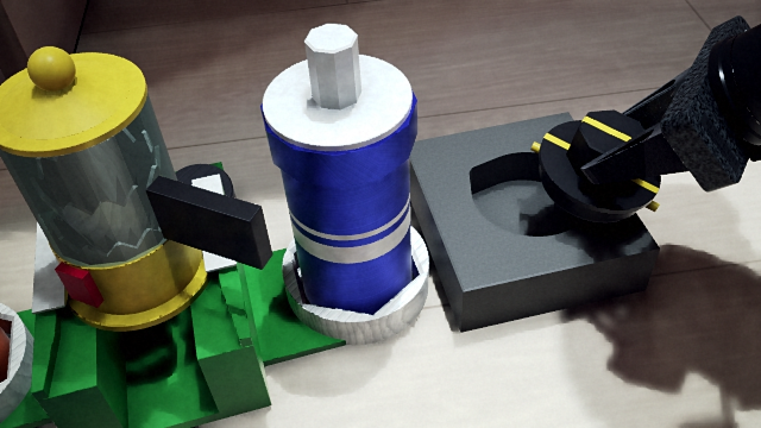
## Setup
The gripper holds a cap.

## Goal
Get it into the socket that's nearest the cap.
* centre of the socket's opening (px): (531, 191)
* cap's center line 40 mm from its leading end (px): (612, 140)
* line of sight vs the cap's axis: 47 degrees
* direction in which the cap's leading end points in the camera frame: [-0.12, 0.63, 0.77]
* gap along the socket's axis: 12.0 mm

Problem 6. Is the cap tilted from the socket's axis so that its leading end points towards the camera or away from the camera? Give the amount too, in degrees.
away, 1 degree

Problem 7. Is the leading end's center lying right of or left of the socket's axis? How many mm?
right, 36.1 mm

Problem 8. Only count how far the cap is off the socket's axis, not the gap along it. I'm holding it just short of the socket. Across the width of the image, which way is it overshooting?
To the right.
